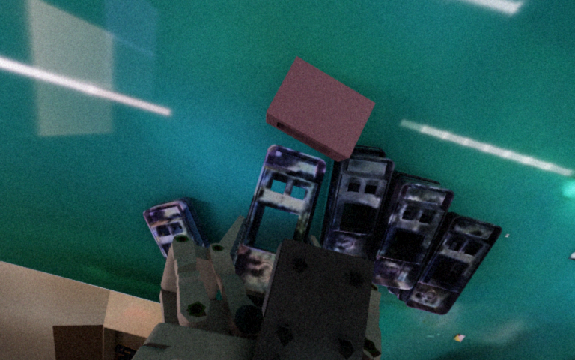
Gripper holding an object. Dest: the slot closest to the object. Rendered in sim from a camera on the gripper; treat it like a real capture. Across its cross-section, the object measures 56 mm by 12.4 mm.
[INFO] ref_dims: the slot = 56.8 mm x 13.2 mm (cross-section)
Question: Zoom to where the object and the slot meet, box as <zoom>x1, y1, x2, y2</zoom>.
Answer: <zoom>160, 100, 420, 360</zoom>
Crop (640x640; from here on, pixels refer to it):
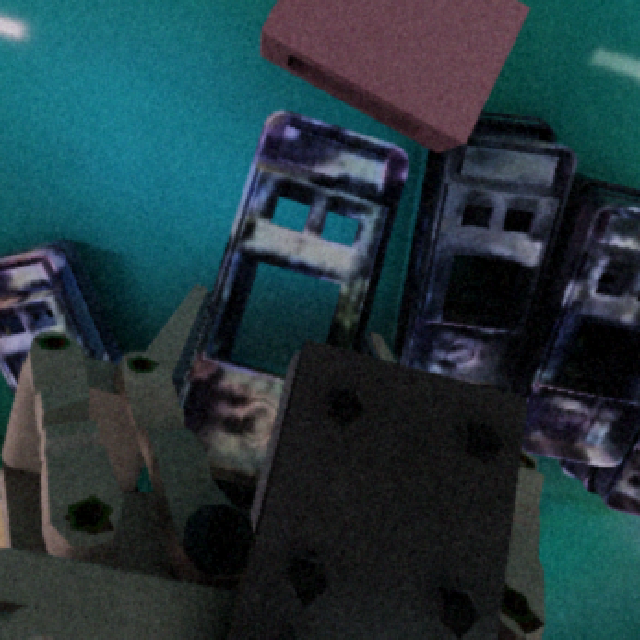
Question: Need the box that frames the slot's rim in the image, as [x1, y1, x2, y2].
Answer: [286, 53, 430, 138]
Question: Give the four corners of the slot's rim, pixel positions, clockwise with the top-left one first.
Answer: (289,53), (430,132), (417,138), (286,66)
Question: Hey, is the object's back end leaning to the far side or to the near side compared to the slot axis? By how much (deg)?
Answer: Near side, 1°
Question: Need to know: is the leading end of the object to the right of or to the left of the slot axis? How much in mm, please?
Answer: Left, 0.1 mm
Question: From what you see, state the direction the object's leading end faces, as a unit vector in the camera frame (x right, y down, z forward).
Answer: [0.27, -0.95, 0.12]
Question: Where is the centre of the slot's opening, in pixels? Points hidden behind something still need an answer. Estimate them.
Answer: (356,98)
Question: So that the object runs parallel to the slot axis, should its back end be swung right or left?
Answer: Left
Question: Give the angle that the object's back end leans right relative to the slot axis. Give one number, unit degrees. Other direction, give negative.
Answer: 11
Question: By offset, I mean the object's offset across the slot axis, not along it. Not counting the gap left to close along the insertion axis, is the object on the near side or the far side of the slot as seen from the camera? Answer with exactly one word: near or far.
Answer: far
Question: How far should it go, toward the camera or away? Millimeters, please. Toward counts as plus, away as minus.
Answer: +9.0 mm
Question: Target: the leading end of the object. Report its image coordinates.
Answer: (339,131)
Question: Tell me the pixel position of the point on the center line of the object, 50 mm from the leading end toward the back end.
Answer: (303,258)
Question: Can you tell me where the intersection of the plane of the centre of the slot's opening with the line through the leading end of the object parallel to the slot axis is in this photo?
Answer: (353,105)
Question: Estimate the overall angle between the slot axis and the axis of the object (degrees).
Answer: 11°
